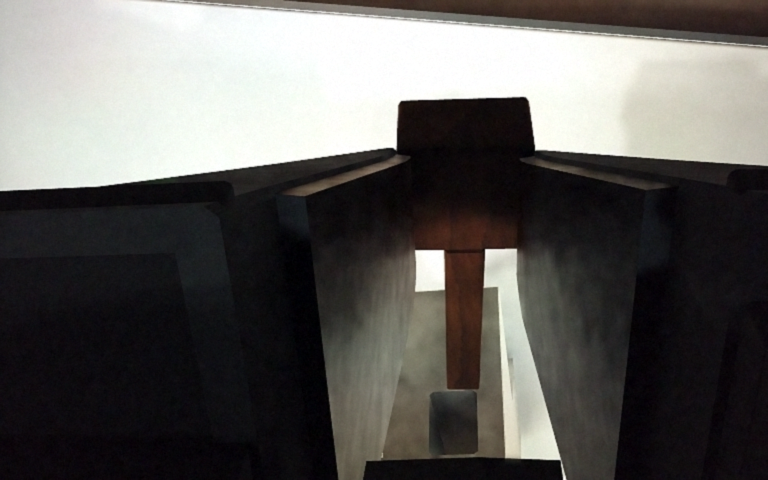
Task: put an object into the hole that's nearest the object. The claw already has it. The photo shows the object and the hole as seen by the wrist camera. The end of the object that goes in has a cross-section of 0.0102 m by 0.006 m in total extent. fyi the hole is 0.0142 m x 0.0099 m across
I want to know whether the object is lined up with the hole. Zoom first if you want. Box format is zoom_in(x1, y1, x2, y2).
zoom_in(330, 190, 620, 480)
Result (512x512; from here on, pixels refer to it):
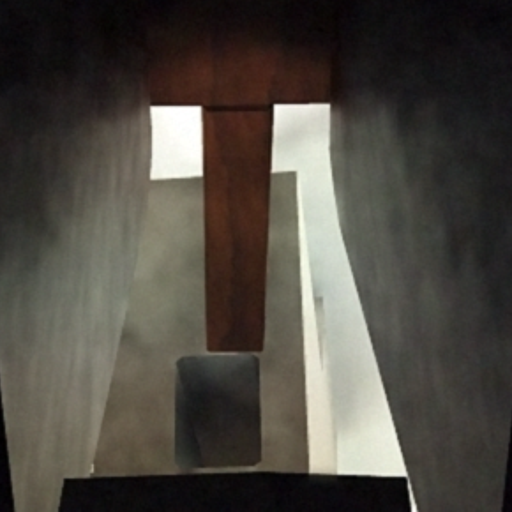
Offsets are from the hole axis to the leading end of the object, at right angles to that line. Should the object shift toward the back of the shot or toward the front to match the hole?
Toward the back
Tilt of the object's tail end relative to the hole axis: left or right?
right
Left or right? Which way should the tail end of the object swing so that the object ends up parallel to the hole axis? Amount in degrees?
7 degrees left
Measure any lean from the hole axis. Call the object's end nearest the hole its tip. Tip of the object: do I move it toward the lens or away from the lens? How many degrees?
Away from the lens, 5°
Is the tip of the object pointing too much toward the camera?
Yes
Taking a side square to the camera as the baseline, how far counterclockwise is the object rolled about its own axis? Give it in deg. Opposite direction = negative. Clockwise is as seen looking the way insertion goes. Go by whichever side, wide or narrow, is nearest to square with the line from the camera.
2
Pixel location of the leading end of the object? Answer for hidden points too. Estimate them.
(234,332)
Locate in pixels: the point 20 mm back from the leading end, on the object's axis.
(235,211)
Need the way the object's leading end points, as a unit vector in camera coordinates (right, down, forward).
[0.06, 0.69, 0.72]
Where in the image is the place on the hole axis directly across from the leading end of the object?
(195,317)
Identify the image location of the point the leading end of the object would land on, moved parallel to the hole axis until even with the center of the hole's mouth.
(253,423)
